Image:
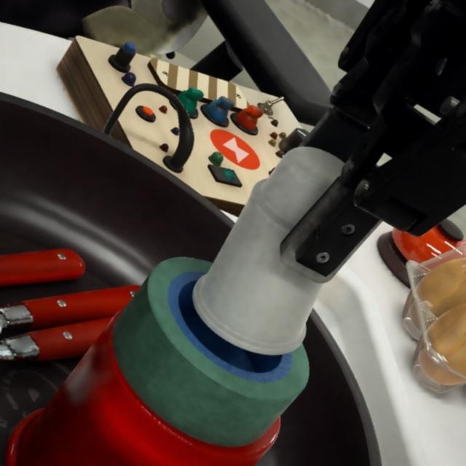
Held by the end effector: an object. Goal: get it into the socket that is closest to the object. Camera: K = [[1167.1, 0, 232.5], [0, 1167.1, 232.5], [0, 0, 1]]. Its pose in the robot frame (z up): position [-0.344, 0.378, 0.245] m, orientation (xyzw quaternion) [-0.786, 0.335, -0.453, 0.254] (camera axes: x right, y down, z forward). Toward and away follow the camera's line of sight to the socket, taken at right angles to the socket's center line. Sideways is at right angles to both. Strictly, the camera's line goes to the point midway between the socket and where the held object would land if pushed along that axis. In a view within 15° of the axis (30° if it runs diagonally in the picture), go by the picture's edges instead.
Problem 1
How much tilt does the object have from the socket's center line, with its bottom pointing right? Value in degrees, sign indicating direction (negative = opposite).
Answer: 10
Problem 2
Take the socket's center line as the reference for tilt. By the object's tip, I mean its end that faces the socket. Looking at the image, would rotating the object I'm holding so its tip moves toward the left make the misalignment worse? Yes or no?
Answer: No
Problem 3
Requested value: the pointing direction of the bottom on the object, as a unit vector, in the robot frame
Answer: [0.08, -0.18, -0.98]
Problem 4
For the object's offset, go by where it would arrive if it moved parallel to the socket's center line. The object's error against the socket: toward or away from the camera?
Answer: Away
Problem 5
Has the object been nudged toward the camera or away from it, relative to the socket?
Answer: Away from it
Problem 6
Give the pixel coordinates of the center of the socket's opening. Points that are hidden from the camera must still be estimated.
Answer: (231, 325)
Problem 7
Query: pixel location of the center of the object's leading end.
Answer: (248, 313)
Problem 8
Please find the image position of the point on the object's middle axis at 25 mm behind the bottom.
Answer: (273, 264)
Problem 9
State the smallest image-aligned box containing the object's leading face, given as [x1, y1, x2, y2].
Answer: [191, 274, 303, 355]
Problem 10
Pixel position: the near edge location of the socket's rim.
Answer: (209, 351)
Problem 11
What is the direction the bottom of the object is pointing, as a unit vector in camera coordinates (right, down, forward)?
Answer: [-0.37, 0.78, 0.50]
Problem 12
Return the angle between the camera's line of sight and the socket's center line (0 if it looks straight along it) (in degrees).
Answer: 59
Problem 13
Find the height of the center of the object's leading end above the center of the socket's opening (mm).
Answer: 7.8
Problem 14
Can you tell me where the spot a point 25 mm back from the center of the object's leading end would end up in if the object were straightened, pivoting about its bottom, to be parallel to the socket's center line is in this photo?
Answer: (284, 269)
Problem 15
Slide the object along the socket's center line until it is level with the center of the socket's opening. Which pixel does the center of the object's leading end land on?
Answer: (237, 327)
